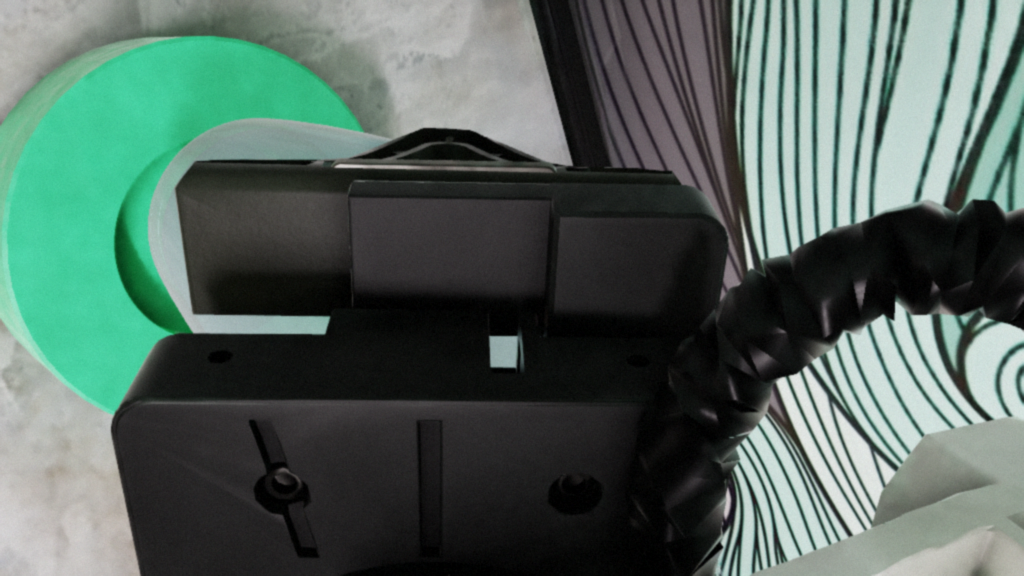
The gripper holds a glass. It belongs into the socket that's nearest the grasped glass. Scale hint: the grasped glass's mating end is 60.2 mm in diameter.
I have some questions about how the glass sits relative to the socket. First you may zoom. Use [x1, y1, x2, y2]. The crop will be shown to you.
[0, 40, 420, 460]
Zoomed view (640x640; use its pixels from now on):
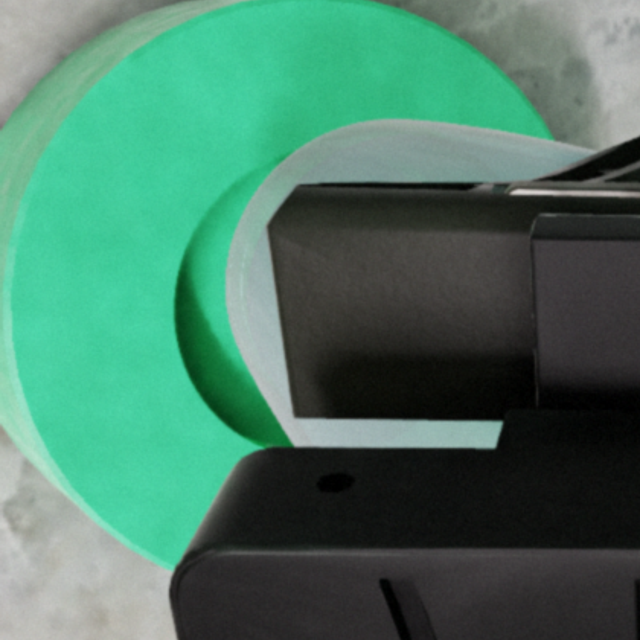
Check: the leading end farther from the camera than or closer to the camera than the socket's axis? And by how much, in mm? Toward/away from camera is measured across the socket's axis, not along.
Closer, 4.7 mm
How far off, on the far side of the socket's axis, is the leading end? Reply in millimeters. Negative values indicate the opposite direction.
-4.7
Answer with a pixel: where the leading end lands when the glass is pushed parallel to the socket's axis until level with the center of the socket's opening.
(329, 255)
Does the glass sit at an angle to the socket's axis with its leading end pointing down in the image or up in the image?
Up
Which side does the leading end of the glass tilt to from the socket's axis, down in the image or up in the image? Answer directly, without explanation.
Up
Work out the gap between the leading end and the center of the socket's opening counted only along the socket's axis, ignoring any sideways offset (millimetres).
20.4 mm
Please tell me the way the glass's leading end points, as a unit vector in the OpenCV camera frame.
[-0.65, -0.35, 0.67]
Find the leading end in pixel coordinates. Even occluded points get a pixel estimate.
(376, 269)
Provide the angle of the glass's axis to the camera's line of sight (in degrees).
32°
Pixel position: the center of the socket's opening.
(337, 305)
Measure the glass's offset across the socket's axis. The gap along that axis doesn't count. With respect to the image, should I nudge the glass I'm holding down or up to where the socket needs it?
down
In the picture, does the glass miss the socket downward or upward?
It misses upward in the picture.
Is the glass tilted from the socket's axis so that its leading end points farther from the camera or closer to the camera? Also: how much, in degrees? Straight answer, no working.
Closer, 5°
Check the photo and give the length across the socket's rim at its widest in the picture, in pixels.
317 px
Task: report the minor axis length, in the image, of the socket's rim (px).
299 px
